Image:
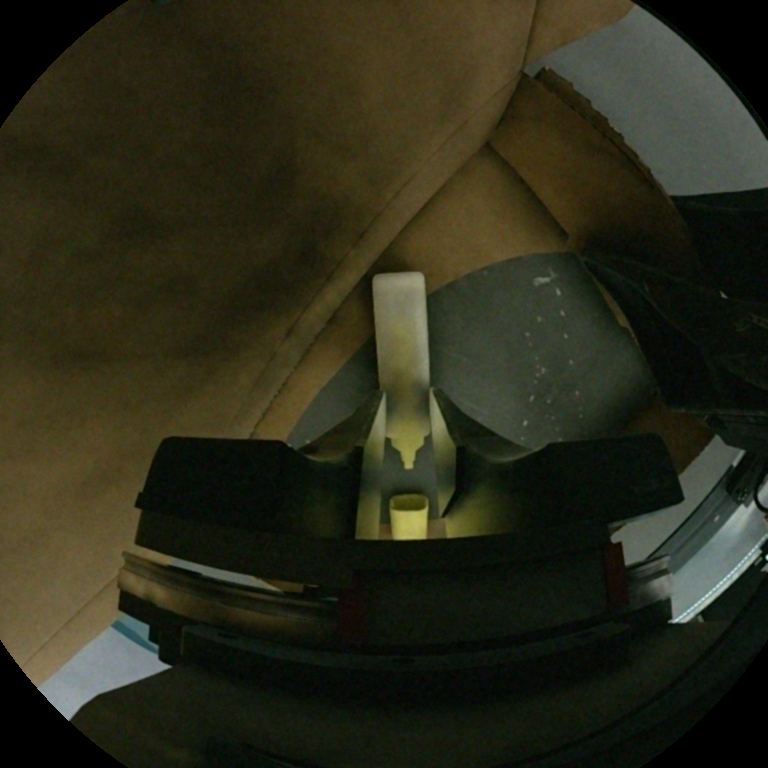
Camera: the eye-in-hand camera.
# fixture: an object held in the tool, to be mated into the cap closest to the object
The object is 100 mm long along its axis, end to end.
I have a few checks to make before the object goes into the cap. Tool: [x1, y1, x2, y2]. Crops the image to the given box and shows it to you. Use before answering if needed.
[320, 370, 510, 560]
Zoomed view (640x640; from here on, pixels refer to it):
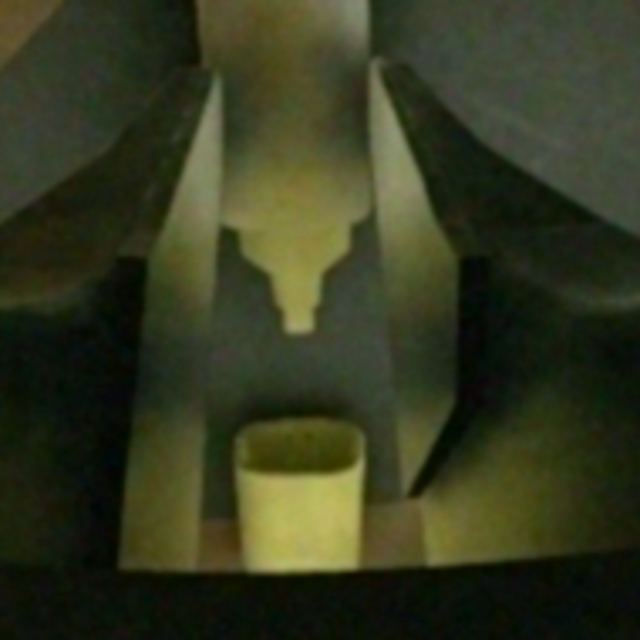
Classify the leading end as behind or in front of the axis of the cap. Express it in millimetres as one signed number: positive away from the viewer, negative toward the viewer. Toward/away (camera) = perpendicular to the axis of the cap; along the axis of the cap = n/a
-9.0
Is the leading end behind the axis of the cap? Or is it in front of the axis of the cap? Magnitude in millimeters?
9.0 mm in front
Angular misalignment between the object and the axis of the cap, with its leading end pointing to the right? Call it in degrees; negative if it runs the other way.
1
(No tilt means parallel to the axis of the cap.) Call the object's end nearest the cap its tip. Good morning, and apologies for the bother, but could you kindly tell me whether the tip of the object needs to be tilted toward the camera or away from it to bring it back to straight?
Away
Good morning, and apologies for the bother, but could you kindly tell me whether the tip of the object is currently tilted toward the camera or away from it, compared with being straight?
Toward
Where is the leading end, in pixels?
[298, 329]
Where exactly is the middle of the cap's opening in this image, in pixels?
[299, 446]
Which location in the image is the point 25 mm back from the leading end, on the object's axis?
[292, 192]
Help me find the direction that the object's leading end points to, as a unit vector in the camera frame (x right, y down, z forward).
[0.07, 0.94, 0.33]
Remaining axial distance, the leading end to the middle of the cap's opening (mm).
35.2 mm
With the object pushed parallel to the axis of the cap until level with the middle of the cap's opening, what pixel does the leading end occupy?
[302, 480]
